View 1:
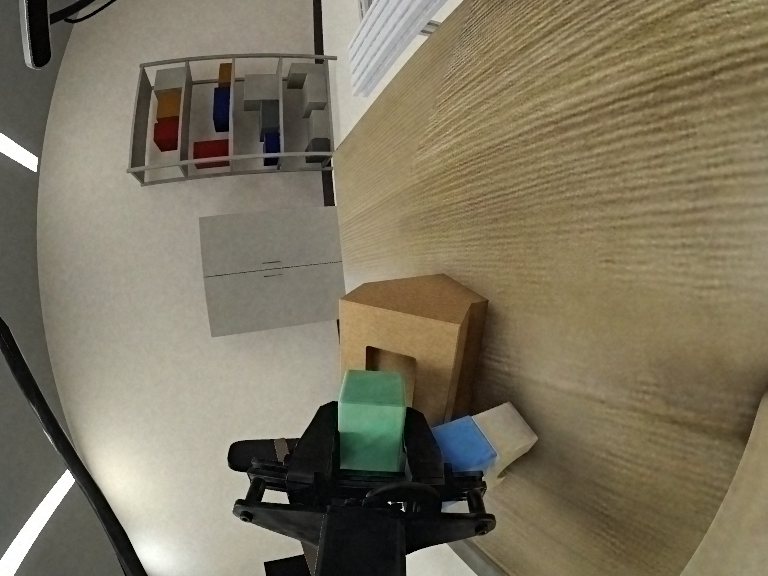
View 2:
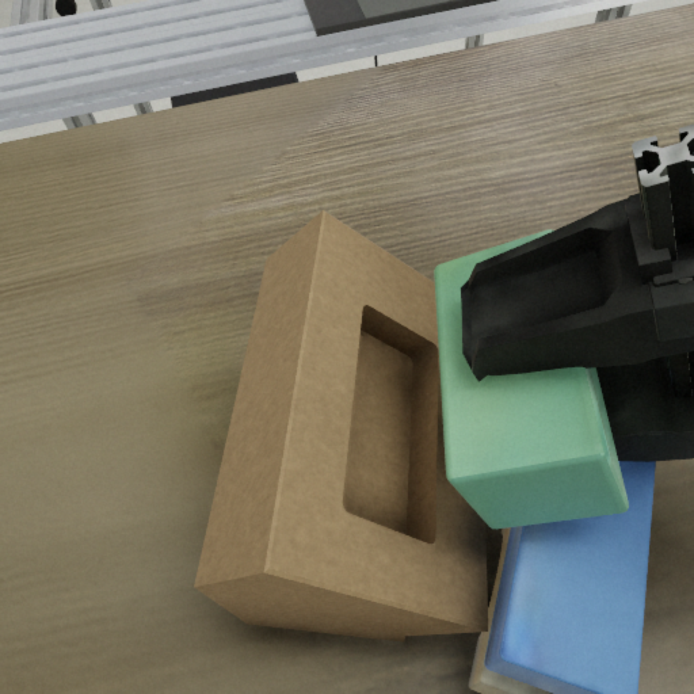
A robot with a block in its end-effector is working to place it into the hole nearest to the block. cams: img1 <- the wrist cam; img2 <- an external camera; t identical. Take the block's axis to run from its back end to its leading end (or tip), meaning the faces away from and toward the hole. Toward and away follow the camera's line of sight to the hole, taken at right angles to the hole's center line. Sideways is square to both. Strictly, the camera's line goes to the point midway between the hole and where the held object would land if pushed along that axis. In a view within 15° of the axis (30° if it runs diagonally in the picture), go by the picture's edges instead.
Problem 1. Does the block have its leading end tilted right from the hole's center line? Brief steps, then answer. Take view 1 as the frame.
Leading end at (372, 416)
20 mm back along its center line: (370, 440)
If it were straight, that would be at (355, 439)
The difference has a component of 12.9 px right
At about 2.03 px/mm, that's 12.9 / 2.03 = 6.4 mm
Its back end leans asin(6.4 / 20) = 19° that way, so its leading end points left
Final answer: No
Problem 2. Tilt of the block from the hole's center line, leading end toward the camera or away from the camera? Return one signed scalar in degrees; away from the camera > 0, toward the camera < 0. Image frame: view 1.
14
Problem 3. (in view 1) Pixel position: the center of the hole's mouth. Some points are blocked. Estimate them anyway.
(388, 394)
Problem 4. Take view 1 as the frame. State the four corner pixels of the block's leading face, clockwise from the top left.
(345, 367), (404, 371), (395, 455), (345, 452)
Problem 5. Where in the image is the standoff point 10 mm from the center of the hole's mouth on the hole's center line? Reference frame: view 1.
(381, 404)
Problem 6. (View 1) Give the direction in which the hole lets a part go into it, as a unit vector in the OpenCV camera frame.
[0.40, -0.30, 0.86]
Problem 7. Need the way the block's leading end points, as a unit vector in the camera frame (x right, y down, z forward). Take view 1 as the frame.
[0.02, -0.28, 0.96]
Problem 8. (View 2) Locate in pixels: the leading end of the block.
(459, 391)
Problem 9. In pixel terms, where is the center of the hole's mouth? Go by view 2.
(397, 417)
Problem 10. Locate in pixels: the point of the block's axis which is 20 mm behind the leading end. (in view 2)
(544, 372)
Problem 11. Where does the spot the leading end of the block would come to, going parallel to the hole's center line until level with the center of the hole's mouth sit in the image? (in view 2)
(397, 417)
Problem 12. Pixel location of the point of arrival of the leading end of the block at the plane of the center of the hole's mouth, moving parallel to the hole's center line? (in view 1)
(388, 394)
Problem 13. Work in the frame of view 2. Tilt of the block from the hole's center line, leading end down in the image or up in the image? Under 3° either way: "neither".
Up
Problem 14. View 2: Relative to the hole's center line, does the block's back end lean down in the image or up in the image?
Down
